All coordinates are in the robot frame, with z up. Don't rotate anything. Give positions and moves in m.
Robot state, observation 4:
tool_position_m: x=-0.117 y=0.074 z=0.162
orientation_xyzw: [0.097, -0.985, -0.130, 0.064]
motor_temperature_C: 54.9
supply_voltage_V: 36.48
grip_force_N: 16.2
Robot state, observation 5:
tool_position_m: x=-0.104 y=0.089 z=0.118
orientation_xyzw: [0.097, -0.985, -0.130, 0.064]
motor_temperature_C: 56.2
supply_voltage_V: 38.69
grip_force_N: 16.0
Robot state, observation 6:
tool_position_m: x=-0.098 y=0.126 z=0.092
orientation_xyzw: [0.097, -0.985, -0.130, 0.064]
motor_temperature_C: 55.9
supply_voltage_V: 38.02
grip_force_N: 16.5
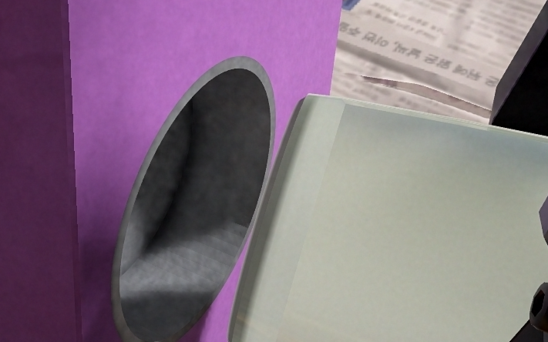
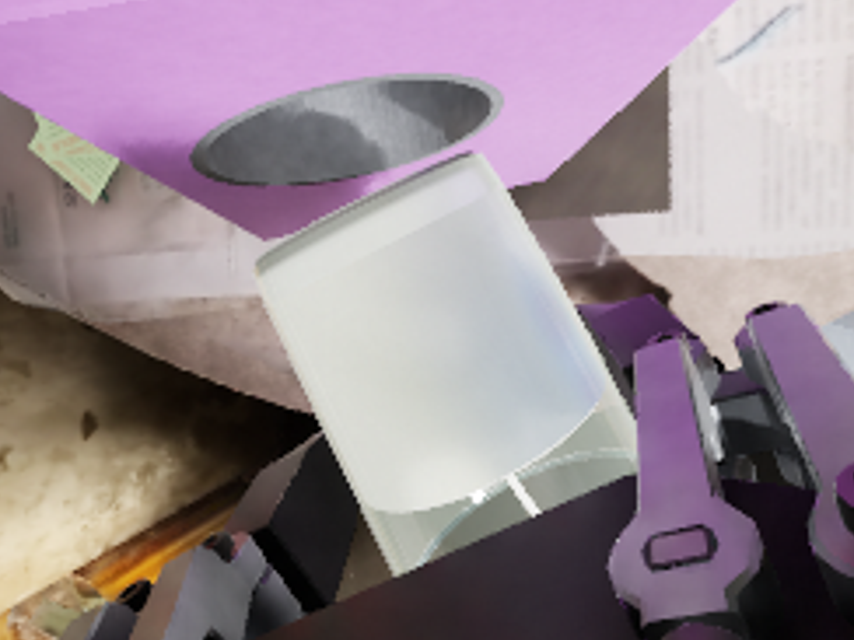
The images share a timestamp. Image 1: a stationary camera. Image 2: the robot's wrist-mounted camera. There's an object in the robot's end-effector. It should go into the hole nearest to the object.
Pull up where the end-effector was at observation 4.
x=-0.117 y=0.074 z=0.162
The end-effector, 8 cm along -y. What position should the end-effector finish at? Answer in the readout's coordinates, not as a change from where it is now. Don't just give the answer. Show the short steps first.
Now at x=-0.098 y=0.126 z=0.092
Move by x=0.000 y=-0.080 z=0.000
x: -0.098 + 0.000 = -0.098
y: 0.126 - 0.080 = 0.046
z: 0.092 + 0.000 = 0.092
Answer: x=-0.098 y=0.046 z=0.092
